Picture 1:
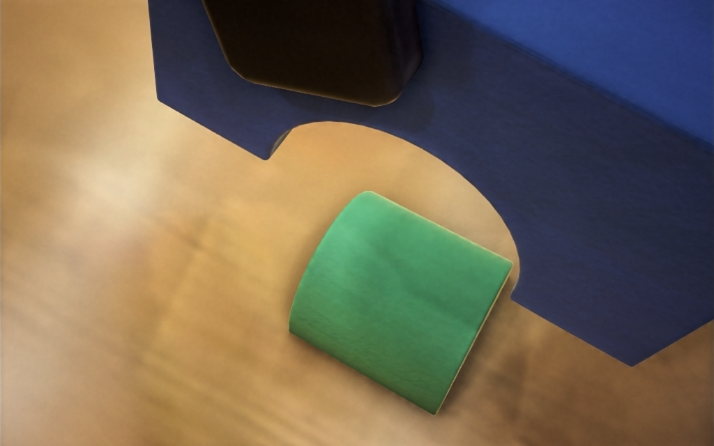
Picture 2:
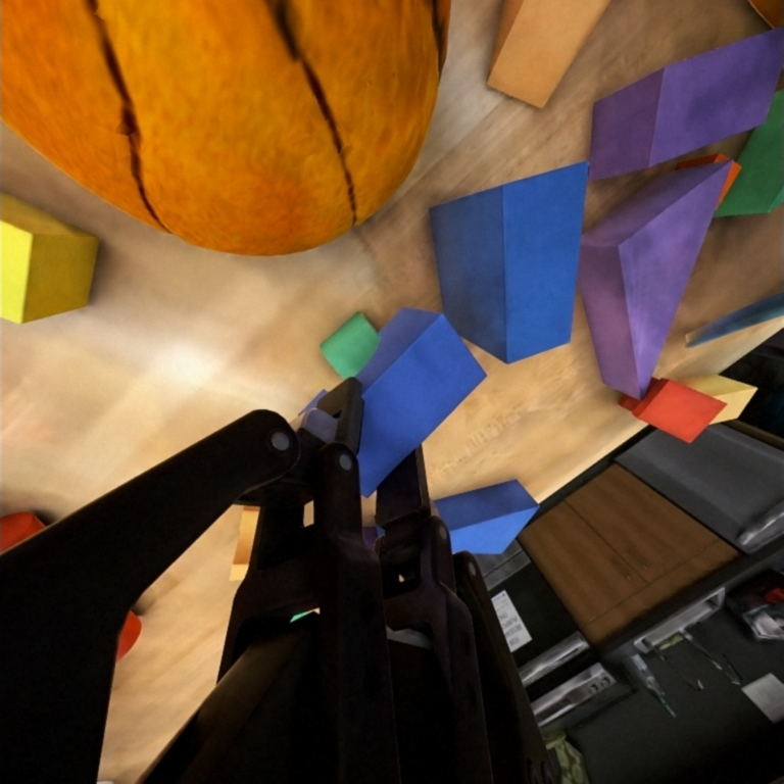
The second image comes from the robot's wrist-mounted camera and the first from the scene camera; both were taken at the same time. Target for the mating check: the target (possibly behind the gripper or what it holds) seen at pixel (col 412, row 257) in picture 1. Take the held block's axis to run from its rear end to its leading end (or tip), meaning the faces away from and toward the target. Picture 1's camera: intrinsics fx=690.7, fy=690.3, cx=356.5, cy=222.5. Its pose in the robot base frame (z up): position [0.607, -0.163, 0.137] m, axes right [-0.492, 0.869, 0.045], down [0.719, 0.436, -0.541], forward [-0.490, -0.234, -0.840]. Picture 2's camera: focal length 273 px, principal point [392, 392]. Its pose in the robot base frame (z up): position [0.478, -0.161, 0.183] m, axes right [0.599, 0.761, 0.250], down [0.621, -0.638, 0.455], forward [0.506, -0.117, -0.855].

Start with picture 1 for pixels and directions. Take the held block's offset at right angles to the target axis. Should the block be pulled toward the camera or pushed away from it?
pushed
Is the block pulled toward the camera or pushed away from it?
pulled
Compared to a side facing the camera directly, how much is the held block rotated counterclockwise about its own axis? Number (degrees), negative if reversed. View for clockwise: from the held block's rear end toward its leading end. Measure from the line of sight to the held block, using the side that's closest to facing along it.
-4.1
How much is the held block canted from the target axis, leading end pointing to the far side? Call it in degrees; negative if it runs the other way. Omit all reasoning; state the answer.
1.2
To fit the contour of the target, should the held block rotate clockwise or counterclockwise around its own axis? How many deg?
1.7° clockwise
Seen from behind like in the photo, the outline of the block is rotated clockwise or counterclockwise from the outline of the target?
counterclockwise
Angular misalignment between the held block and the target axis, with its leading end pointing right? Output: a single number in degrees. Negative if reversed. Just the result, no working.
-8.6
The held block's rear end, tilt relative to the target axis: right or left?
right
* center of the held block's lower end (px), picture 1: [438, 142]
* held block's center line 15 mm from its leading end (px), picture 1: [471, 75]
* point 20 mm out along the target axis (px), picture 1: [425, 199]
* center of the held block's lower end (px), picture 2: [374, 383]
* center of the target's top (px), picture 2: [360, 357]
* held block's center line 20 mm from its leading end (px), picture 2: [387, 397]
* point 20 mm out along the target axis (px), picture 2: [365, 369]
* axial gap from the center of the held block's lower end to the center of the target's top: 37.6 mm
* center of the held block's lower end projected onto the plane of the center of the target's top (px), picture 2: [363, 358]
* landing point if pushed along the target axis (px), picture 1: [410, 265]
